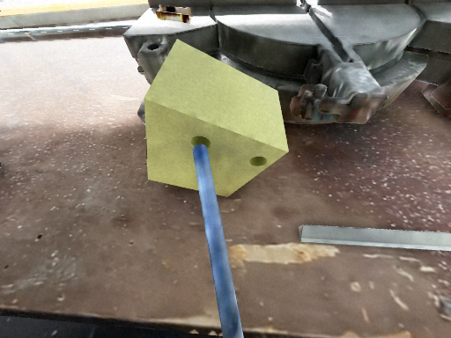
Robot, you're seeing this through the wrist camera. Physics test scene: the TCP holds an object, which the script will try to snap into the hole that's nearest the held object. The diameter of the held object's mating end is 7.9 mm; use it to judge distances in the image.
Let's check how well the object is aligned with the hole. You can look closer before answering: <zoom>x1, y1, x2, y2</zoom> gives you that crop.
<zoom>150, 100, 250, 200</zoom>
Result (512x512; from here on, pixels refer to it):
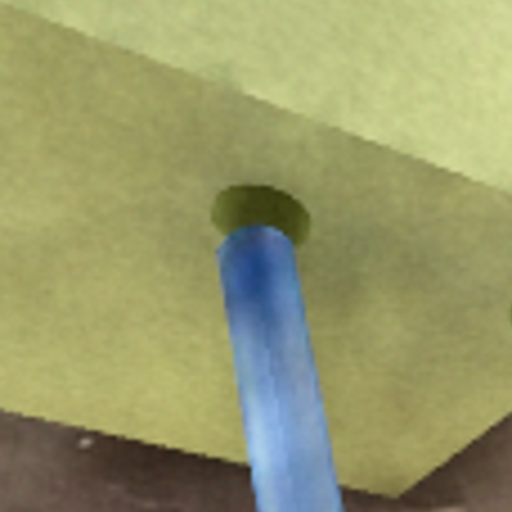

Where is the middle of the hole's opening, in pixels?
(261, 219)

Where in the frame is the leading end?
(252, 238)

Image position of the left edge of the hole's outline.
(209, 208)

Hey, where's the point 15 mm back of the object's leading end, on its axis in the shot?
(276, 374)

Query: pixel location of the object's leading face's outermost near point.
(258, 220)

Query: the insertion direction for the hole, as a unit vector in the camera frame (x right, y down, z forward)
[0.07, -0.85, 0.51]

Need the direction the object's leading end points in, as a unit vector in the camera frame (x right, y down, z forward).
[-0.20, -0.94, 0.26]

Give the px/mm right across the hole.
9.2

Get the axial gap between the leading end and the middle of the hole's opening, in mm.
4.7

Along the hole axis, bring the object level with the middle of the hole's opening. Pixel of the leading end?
(259, 203)

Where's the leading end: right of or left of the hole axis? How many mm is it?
0.5 mm left

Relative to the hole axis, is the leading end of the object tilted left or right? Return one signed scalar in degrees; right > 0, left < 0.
-19.1

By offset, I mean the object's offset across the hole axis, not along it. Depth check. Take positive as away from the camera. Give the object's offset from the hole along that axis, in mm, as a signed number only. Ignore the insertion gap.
-2.6

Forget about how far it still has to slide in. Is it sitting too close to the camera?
Yes

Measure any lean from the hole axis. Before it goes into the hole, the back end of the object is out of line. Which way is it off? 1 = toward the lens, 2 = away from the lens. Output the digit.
2

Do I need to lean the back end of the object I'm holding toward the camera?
Yes.

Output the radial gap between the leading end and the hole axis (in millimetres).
2.6
